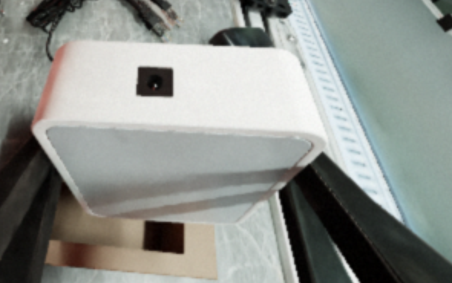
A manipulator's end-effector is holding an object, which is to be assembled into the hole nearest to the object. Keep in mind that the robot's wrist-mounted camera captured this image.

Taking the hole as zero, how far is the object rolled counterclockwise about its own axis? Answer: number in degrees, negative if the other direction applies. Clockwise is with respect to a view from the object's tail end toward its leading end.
0
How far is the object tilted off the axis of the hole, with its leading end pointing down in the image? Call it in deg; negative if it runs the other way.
+11
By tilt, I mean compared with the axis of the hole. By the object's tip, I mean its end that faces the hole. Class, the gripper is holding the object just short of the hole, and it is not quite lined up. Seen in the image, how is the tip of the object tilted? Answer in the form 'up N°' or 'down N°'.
down 11°
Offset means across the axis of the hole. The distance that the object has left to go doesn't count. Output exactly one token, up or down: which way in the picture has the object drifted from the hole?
up
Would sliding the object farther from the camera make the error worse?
Yes
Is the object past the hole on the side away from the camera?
Yes
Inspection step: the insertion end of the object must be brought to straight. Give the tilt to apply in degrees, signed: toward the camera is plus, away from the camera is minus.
20°
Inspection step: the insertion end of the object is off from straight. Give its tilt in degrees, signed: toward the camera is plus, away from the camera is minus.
-20°
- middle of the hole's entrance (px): (120, 211)
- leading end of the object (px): (163, 193)
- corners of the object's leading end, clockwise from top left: (104, 164), (223, 171), (229, 226), (96, 217)
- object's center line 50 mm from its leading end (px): (168, 156)
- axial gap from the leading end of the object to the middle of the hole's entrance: 24.3 mm
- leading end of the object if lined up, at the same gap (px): (136, 205)
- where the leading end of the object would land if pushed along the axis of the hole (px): (144, 200)
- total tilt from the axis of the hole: 23 degrees
